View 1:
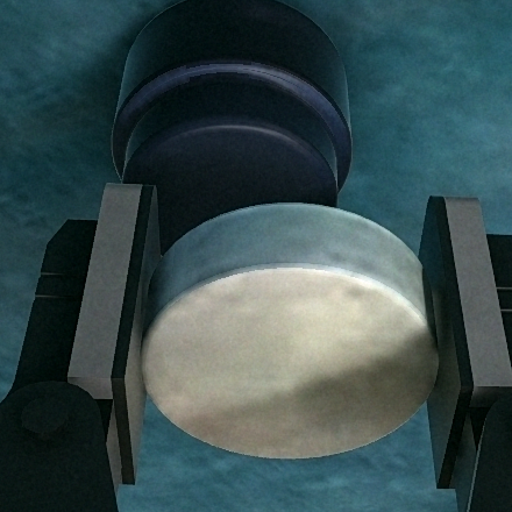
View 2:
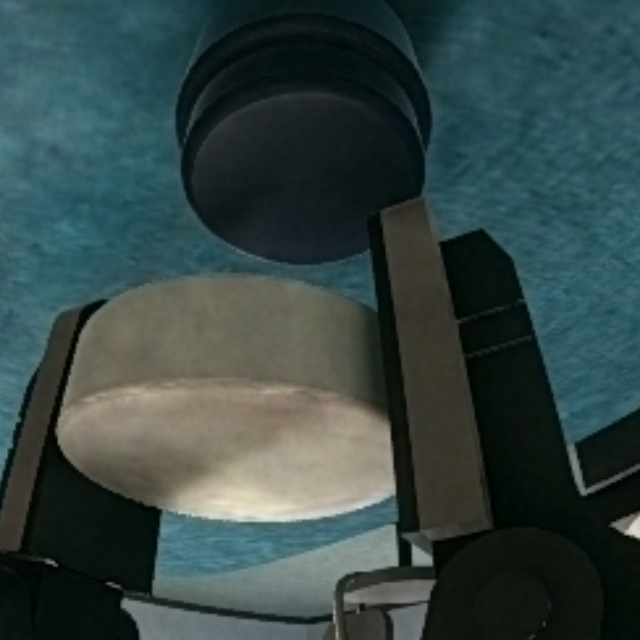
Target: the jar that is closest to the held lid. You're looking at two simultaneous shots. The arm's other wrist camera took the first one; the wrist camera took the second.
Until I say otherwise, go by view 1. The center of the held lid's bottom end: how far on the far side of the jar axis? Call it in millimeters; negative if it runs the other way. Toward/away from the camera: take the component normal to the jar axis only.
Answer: -4

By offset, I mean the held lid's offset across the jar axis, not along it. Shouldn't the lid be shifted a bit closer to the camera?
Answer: No
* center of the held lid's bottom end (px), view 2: (245, 377)

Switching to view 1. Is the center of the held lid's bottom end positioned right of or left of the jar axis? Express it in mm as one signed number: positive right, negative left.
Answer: +9

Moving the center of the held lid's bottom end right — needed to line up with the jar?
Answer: no
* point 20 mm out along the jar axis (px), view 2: (302, 305)
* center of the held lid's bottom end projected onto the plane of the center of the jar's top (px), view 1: (290, 188)
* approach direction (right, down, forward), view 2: [0.02, -0.67, 0.74]
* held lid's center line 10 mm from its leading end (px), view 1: (290, 359)
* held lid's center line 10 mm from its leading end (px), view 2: (240, 453)
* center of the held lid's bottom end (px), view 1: (290, 305)

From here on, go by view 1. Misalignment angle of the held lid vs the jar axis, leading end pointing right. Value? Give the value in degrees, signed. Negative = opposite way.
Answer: 0
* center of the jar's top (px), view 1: (230, 207)
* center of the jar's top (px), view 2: (303, 188)
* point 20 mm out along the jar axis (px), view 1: (224, 299)
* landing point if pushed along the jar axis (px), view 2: (256, 229)
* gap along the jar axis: 25 mm
